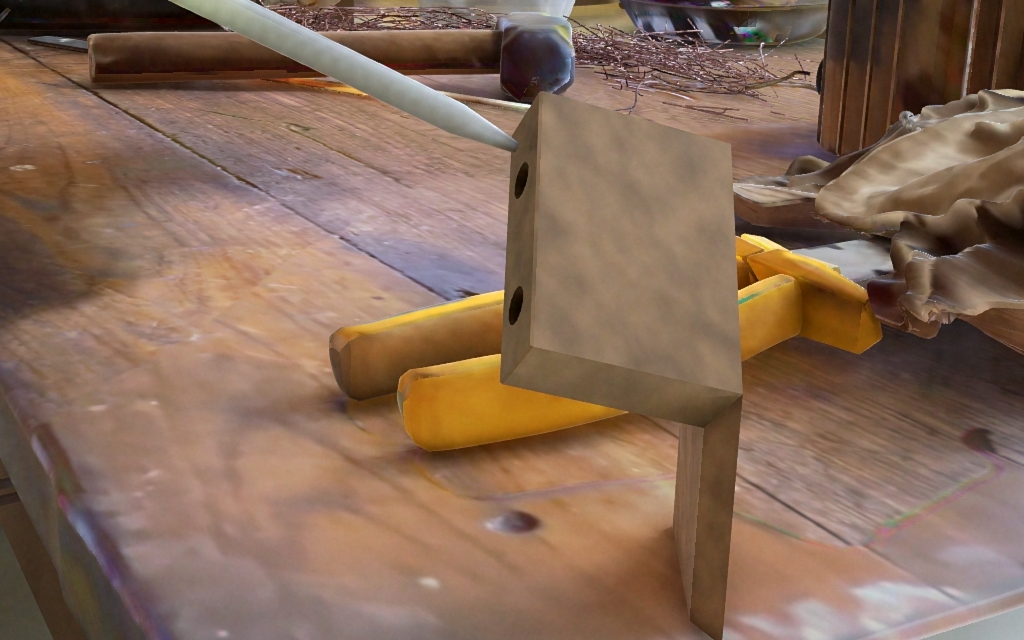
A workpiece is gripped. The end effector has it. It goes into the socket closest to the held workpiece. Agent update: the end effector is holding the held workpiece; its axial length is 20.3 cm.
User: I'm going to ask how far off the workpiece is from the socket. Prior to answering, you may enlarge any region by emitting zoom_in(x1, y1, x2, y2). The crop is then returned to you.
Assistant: zoom_in(420, 60, 590, 230)
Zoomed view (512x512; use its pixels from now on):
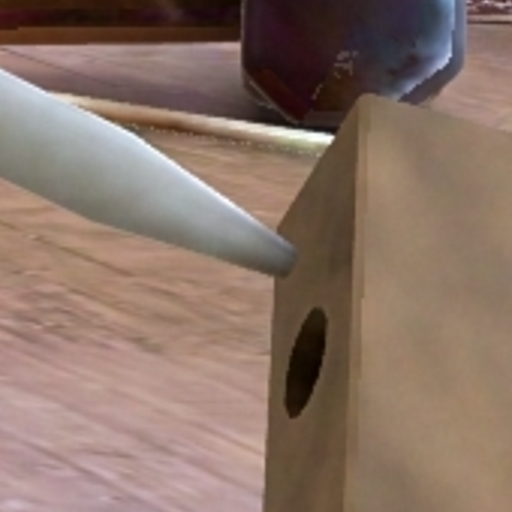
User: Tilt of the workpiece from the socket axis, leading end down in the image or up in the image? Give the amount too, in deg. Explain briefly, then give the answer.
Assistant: Leading end at (289, 264)
10 mm back along its center line: (140, 191)
If it were straight, that would be at (127, 220)
The difference has a component of 31.1 px up in the image
At about 17.56 px/mm, that's 31.1 / 17.56 = 1.8 mm
Its rear end leans asin(1.8 / 10) = 10° that way, so its leading end points down in the image
=> 10° down
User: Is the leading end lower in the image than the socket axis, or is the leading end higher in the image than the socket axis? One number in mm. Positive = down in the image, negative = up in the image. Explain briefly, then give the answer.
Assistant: Leading end at (289, 264), socket at (305, 362)
Gap along the axis ≈ 2.5 mm
Pushed straight in, it lands at (329, 274)
Its miss has a component of 90.5 px up in the image
Scale that way ≈ 17.24 px/mm
Offset = 90.5 / 17.24 = 5.2 mm
=> -5.2
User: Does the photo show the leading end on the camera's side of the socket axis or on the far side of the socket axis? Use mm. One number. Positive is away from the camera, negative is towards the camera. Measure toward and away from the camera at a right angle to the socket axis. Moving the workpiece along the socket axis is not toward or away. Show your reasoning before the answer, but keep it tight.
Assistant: Leading end at (289, 264), socket at (305, 362)
Gap along the axis ≈ 2.5 mm
Pushed straight in, it lands at (329, 274)
Its miss has a component of 1.0 px towards the camera
Scale that way ≈ 4.7 px/mm
Offset = 1.0 / 4.7 = 0.2 mm
=> -0.2
